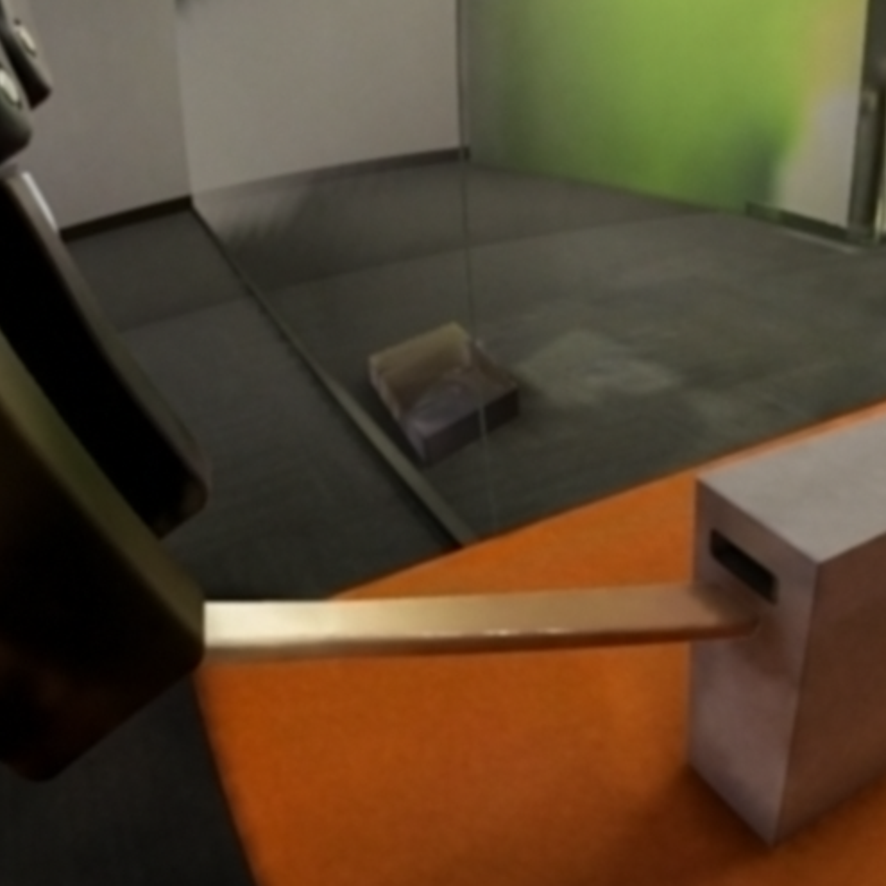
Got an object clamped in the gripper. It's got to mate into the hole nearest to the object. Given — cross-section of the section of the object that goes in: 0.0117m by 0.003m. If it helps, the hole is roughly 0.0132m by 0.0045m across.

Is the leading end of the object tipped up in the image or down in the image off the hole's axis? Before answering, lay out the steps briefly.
Leading end at (741, 607)
50 mm back along its center line: (415, 627)
If it were straight, that would be at (415, 749)
The difference has a component of 109.2 px up in the image
At about 8.84 px/mm, that's 109.2 / 8.84 = 12.4 mm
Its tail end leans asin(12.4 / 50) = 14° that way, so its leading end points down in the image
=> Down
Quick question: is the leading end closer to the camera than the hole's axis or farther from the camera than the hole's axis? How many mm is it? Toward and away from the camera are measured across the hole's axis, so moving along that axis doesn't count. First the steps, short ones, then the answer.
Leading end at (741, 607), hole at (742, 566)
Gap along the axis ≈ 2.0 mm
Pushed straight in, it lands at (751, 603)
Its miss has a component of 6.8 px farther from the camera
Scale that way ≈ 3.7 px/mm
Offset = 6.8 / 3.7 = 1.8 mm
=> Farther, 1.8 mm
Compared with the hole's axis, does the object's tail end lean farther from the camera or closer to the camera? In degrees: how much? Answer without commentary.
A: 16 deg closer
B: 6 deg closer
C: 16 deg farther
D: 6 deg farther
A
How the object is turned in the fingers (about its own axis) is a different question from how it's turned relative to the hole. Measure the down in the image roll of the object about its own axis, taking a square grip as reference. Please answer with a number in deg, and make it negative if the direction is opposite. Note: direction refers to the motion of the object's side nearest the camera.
-1
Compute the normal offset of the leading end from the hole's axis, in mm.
5.7 mm
